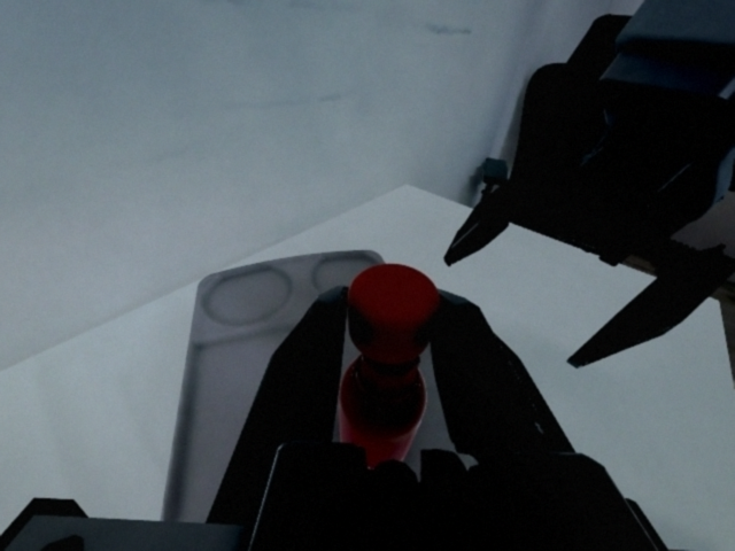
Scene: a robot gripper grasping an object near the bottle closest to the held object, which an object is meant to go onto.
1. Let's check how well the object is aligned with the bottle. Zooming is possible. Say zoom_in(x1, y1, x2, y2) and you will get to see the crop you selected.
zoom_in(290, 240, 440, 390)
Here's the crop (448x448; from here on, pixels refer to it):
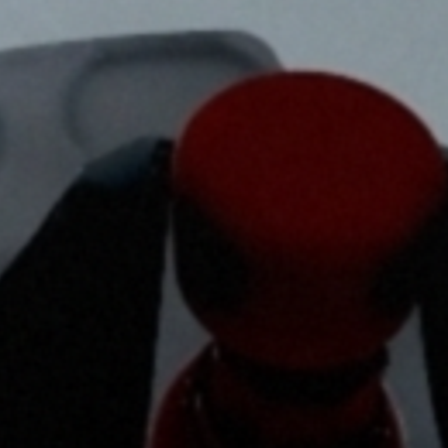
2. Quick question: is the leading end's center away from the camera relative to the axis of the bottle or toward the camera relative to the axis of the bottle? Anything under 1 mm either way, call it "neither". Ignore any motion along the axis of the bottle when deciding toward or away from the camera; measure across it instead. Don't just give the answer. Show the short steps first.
Leading end at (296, 262), bottle at (302, 325)
Gap along the axis ≈ 16.0 mm
Pushed straight on, it lands at (283, 334)
Its miss has a component of 13.0 px toward the camera
Scale that way ≈ 6.08 px/mm
Offset = 13.0 / 6.08 = 2.1 mm
Final answer: Toward
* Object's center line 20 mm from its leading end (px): (312, 148)
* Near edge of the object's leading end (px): (275, 368)
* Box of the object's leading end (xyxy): [174, 174, 418, 371]
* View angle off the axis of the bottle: 35°
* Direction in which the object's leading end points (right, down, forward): [-0.04, 0.75, 0.66]
